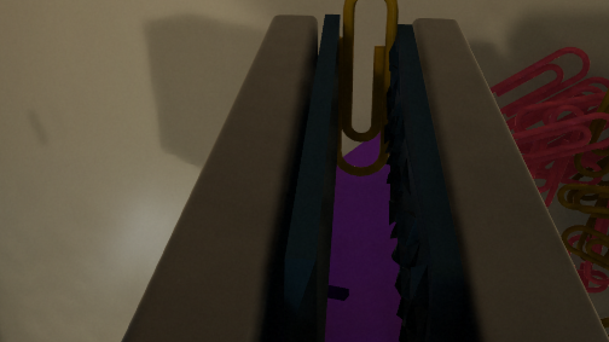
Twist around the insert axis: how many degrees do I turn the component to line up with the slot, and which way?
11°, clockwise

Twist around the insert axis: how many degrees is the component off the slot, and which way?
11°, counterclockwise

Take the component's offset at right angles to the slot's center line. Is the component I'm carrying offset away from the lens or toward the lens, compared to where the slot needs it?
It's offset toward the lens.

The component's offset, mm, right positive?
6.2 mm
